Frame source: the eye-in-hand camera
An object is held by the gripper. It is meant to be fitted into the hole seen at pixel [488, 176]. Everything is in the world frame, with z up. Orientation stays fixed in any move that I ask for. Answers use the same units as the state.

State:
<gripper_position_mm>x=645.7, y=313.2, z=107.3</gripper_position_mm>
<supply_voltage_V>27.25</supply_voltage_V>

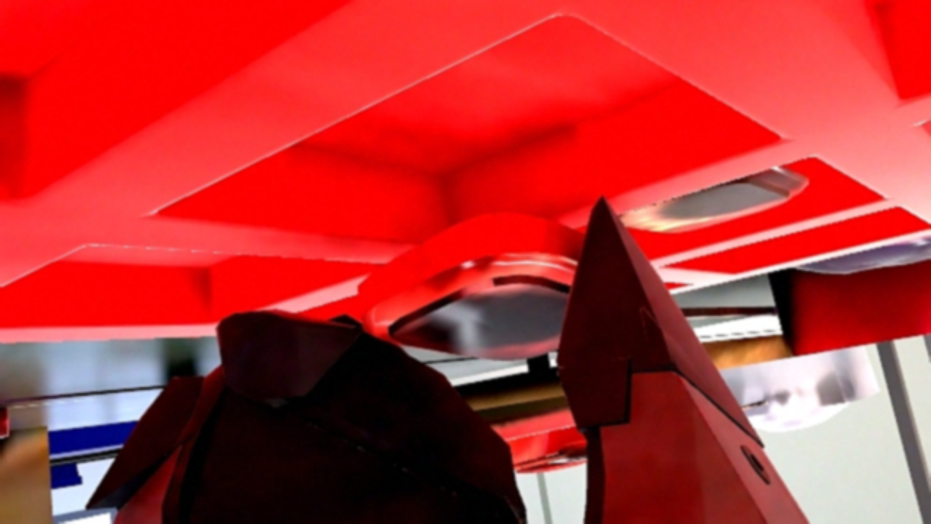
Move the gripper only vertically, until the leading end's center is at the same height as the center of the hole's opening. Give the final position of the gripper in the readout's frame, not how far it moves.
x=645.7, y=313.2, z=101.2
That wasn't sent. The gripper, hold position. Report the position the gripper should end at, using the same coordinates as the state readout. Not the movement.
x=645.7, y=313.2, z=107.3
